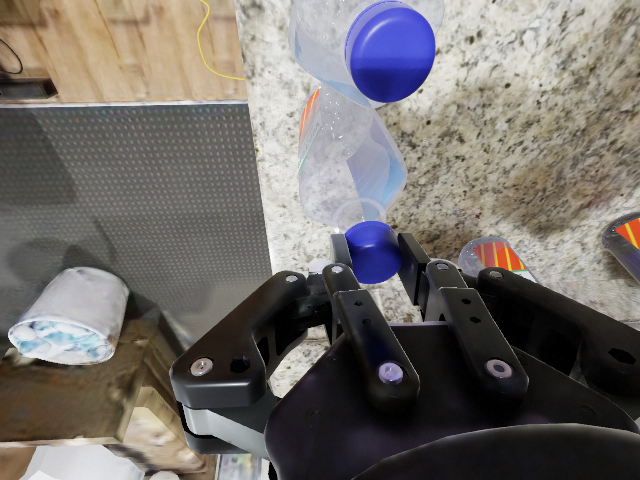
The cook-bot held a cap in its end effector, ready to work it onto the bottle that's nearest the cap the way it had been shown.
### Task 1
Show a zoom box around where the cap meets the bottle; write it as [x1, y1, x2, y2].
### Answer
[310, 190, 410, 290]
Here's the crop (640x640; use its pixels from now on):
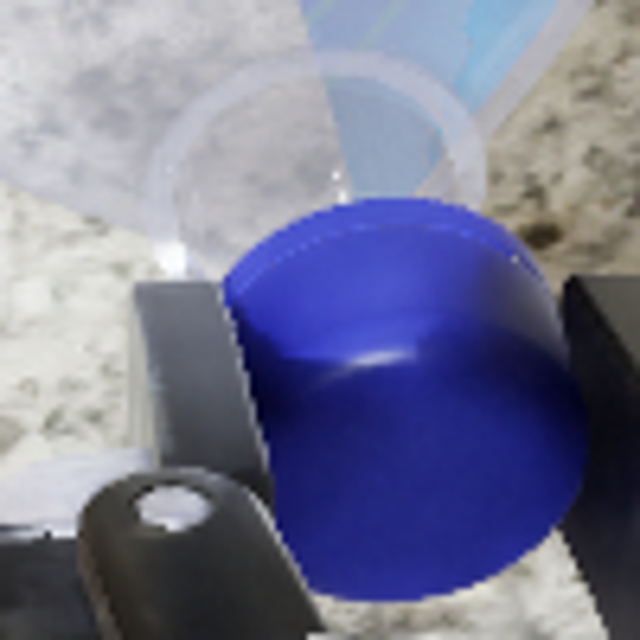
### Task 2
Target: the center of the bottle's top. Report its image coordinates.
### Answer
(339, 299)
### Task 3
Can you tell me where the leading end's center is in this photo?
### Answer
(374, 341)
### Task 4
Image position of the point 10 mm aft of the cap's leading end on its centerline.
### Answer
(392, 419)
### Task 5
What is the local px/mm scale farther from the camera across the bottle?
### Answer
8.2
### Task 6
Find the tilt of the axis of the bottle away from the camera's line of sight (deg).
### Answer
44
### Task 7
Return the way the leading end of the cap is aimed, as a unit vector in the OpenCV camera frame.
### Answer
[-0.03, -0.63, 0.78]
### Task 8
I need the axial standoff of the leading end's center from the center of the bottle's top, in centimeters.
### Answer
0.6
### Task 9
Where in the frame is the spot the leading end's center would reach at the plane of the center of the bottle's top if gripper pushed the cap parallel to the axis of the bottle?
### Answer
(361, 293)
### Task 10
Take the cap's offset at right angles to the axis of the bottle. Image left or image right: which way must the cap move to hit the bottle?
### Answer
Image left
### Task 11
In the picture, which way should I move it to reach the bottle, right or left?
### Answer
left
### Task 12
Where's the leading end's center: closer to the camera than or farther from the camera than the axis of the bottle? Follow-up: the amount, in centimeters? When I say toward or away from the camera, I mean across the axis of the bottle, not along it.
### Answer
0.0 cm
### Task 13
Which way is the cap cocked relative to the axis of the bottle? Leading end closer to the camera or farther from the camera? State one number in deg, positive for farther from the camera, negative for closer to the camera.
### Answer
5
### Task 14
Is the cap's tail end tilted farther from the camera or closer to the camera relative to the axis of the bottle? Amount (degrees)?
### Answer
5° closer
